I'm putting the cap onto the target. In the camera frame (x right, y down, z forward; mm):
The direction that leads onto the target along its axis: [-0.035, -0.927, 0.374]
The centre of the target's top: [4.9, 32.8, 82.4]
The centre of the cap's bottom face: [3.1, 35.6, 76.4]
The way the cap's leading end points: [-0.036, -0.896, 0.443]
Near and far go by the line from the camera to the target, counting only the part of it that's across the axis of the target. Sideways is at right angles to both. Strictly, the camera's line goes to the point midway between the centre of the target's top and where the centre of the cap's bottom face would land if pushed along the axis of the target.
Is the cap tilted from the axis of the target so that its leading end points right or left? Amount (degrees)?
0°
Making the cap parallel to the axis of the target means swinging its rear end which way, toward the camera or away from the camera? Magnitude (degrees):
4° away
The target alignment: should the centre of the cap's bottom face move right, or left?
Right
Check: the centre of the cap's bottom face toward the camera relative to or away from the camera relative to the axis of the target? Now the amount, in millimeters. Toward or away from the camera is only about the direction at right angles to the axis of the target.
5 mm toward
